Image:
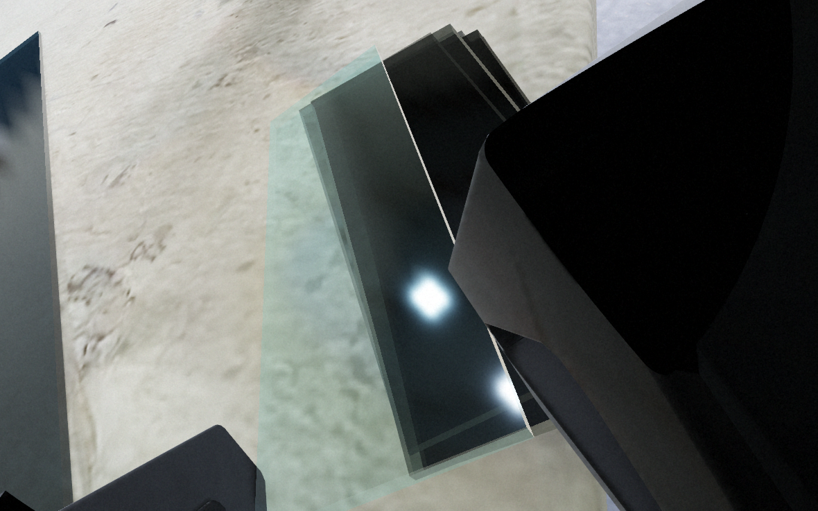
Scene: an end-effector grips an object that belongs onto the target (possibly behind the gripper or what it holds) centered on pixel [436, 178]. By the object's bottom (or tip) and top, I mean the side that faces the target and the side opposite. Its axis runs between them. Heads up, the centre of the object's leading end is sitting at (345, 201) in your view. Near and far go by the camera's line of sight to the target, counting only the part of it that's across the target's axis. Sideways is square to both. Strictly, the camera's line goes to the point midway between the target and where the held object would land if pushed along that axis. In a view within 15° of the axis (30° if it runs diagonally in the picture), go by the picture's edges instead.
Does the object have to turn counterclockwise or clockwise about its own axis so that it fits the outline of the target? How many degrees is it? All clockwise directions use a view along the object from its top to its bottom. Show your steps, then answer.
Across its bottom, its midline runs from (274, 240) to (422, 160)
Matched to the target, that would run from (274, 242) to (421, 158)
So it's rolled about 2° clockwise
=> counterclockwise, 2 degrees

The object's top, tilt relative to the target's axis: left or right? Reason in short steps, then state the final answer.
Bottom at (345, 201)
10 mm back along its center line: (326, 177)
If it were straight, that would be at (328, 178)
The difference has a component of 1.1 px left
At about 3.72 px/mm, that's 1.1 / 3.72 = 0.3 mm
Its top leans asin(0.3 / 10) = 2° that way, so its bottom points right
=> left

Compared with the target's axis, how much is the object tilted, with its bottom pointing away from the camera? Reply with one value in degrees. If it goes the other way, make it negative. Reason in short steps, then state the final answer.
If it were straight, the object would be seen about 50° from end-on
It's seen about 57° from end-on
Its top leans 57 - 50 = 7° away from the camera, so its bottom points toward the camera
=> -7

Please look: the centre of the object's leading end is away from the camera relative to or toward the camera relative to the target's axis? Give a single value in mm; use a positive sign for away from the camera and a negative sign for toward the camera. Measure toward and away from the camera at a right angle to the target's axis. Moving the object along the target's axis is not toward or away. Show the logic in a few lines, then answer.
Bottom at (345, 201), target at (436, 178)
Gap along the axis ≈ 13.6 mm
Pushed straight on, it lands at (366, 230)
Its miss has a component of 7.1 px toward the camera
Scale that way ≈ 2.29 px/mm
Offset = 7.1 / 2.29 = 3.1 mm
=> -3.1

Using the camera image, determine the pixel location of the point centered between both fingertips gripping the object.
(354, 377)

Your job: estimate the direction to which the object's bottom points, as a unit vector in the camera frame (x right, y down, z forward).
[0.48, 0.63, 0.61]
